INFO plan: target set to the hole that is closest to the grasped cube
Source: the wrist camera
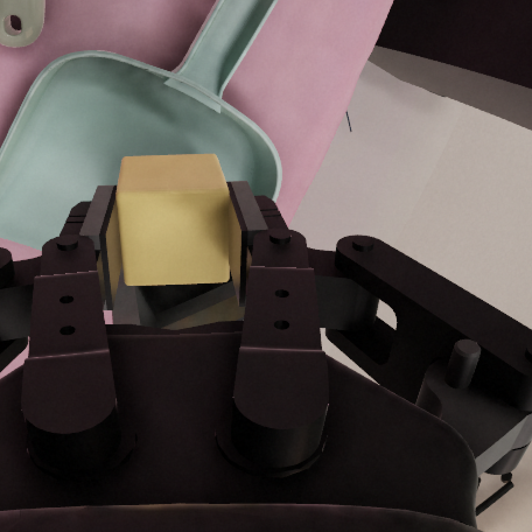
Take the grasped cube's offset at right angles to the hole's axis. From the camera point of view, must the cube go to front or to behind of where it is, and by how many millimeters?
To behind, 1.2 mm

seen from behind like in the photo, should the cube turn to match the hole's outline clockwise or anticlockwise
anticlockwise

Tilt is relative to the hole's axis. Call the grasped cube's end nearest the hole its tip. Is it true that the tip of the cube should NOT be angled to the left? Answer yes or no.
yes

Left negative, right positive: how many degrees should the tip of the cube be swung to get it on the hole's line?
22.4°

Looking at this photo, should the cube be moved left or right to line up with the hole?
It should be moved left.

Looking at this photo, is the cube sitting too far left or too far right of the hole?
It's sitting too far right.
